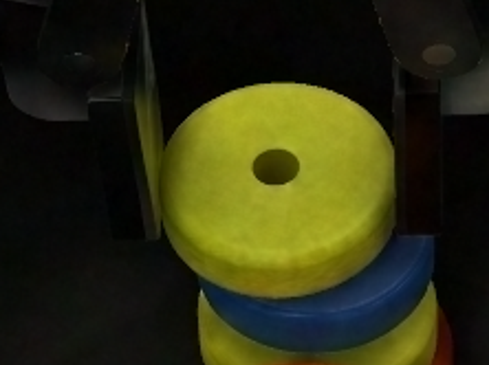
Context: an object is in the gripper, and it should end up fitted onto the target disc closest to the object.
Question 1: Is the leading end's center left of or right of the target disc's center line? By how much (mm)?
5 mm left
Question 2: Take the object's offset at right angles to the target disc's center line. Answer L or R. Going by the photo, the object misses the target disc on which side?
L
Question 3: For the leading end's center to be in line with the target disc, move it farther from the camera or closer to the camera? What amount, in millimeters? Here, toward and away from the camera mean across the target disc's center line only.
2 mm closer
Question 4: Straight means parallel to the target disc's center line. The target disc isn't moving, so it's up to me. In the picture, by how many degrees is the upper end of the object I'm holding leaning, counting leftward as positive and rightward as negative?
1.8°
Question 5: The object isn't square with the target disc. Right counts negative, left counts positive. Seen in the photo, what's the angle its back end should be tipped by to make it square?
-1.8°
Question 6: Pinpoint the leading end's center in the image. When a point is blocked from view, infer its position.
(280, 209)
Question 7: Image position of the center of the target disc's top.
(314, 222)
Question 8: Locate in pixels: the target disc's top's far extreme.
(310, 131)
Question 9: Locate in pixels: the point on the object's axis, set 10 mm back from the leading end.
(277, 169)
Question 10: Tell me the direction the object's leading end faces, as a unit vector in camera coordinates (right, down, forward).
[0.03, 0.63, 0.78]
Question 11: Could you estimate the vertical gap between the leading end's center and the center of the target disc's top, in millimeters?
1
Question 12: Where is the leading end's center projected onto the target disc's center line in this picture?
(313, 217)
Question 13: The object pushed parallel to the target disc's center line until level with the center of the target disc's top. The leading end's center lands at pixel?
(281, 215)
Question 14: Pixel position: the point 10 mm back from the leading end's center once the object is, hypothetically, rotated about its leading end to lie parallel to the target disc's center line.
(279, 168)
